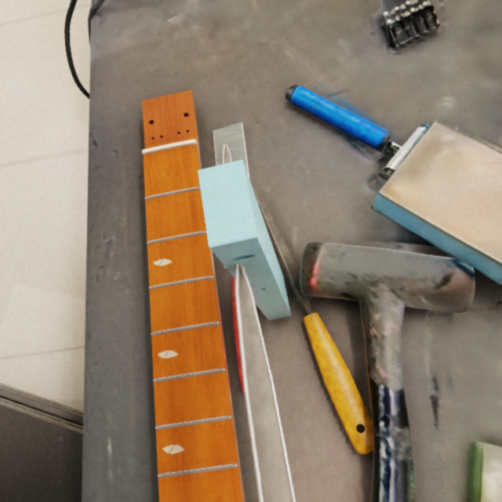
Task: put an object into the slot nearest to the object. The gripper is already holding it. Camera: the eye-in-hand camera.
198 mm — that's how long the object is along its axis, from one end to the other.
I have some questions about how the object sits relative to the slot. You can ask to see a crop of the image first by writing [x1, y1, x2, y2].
[200, 220, 310, 330]
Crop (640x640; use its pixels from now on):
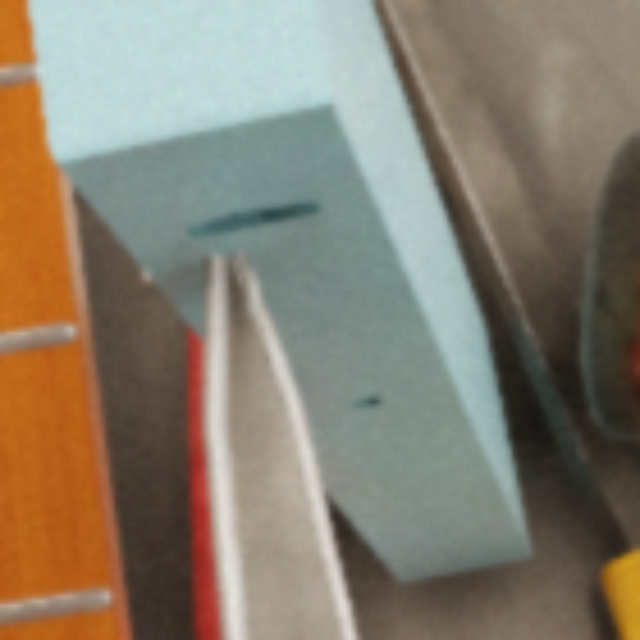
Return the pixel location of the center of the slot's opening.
(253, 218)
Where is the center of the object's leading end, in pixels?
(225, 256)
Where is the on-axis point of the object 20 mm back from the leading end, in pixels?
(274, 556)
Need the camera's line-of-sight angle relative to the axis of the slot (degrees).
71°
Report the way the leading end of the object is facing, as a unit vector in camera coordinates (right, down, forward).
[-0.16, -0.89, 0.43]
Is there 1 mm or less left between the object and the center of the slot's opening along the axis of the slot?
Yes
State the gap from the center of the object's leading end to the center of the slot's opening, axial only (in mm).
0.5 mm
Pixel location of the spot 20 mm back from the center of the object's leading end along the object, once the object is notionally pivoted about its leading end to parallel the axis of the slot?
(277, 564)
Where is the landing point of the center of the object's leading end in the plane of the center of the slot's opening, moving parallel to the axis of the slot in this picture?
(224, 248)
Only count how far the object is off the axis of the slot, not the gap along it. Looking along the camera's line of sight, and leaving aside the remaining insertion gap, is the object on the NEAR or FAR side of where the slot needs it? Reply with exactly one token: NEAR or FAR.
FAR
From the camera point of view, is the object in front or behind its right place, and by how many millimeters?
Behind, 5.1 mm
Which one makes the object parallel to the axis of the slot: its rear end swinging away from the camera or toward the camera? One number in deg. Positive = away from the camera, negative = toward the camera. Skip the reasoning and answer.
6
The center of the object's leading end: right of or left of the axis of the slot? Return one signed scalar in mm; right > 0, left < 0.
-2.1
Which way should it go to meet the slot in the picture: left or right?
Right
